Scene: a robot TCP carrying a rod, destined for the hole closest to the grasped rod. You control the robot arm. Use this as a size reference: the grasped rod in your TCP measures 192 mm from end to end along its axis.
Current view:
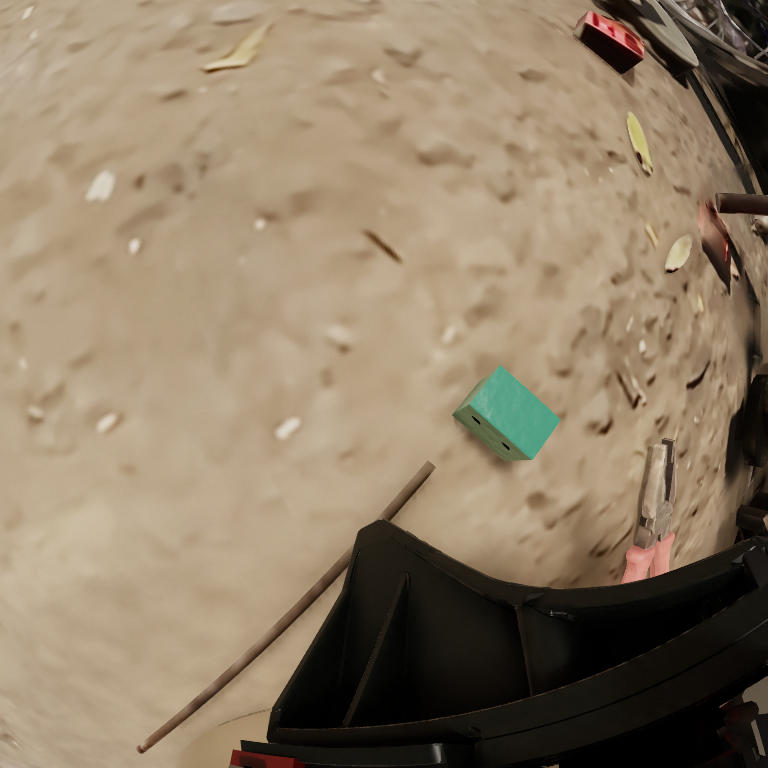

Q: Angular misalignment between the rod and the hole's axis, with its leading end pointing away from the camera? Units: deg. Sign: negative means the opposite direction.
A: +5

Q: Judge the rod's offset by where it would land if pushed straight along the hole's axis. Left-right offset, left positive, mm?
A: 1.7 mm

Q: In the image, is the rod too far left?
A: Yes
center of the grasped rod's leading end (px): (432, 464)
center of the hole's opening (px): (475, 419)
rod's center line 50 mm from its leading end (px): (341, 566)
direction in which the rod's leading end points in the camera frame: [0.66, -0.70, 0.25]
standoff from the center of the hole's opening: 23.6 mm
